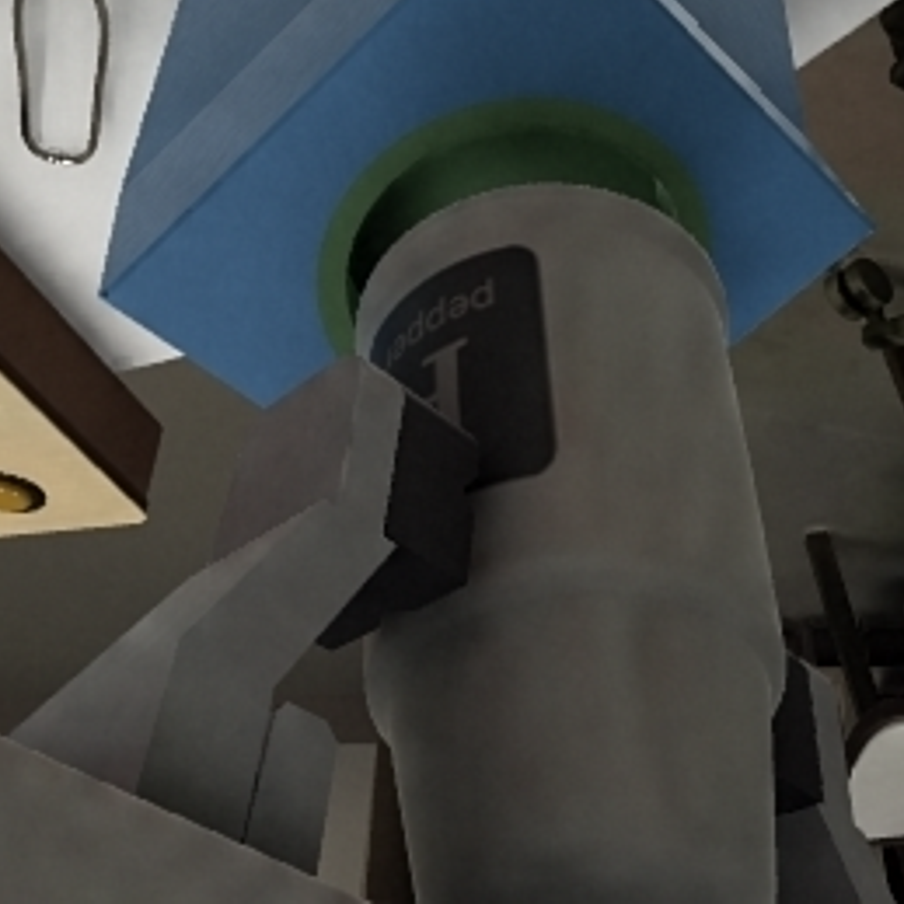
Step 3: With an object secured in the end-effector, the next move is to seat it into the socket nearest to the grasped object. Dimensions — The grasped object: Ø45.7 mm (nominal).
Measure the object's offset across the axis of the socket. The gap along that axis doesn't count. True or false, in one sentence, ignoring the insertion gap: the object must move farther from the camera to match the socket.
True, it must move farther from the camera.
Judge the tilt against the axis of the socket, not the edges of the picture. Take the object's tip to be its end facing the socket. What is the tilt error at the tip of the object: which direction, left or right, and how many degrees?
Right, 8°
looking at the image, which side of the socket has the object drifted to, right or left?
right
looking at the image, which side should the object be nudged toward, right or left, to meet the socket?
left
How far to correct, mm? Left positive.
1 mm
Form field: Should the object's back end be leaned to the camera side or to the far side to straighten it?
The back end should be leaned 4° to the camera side.
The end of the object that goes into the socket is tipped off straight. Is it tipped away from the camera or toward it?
toward
